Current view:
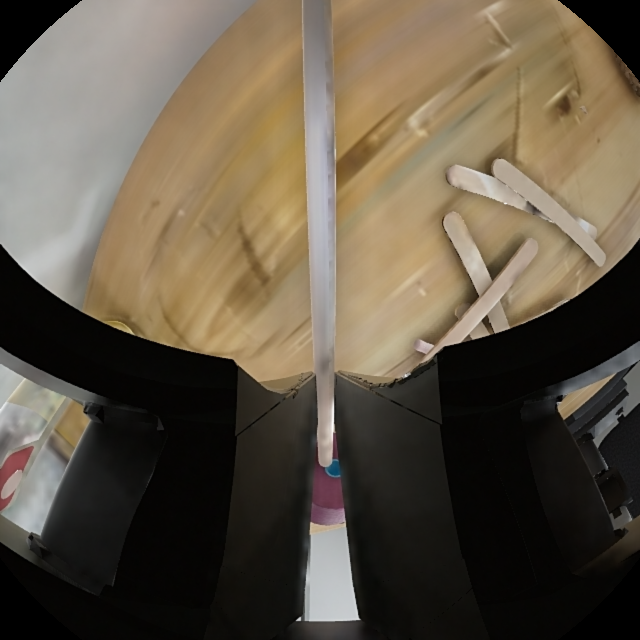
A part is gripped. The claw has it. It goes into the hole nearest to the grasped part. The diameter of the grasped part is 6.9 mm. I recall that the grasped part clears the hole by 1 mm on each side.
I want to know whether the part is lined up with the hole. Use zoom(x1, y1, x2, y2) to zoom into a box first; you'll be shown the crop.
zoom(270, 400, 370, 500)
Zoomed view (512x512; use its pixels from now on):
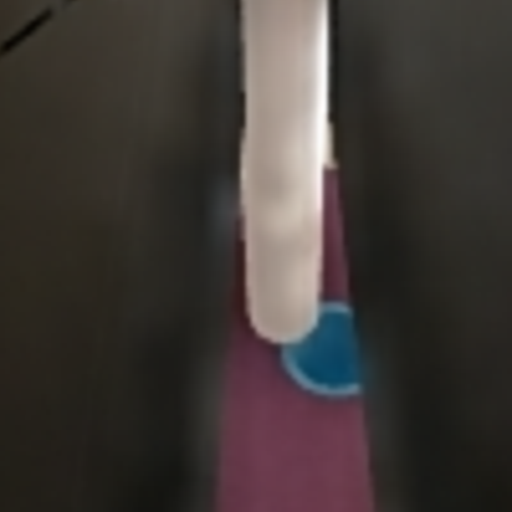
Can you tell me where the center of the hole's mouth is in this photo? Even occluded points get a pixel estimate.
(334, 348)
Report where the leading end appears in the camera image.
(283, 314)
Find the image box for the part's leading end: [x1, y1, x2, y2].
[249, 285, 318, 344]
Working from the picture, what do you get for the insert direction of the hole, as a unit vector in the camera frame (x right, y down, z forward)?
[-0.12, 0.83, 0.54]
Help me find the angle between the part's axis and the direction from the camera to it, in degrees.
28
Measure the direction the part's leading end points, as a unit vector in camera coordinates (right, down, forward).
[0.02, 0.84, 0.54]
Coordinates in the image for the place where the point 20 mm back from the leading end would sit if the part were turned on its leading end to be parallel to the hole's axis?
(314, 215)
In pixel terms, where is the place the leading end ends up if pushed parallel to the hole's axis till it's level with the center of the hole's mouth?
(280, 324)
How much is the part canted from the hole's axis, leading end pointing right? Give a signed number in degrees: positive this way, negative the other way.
8
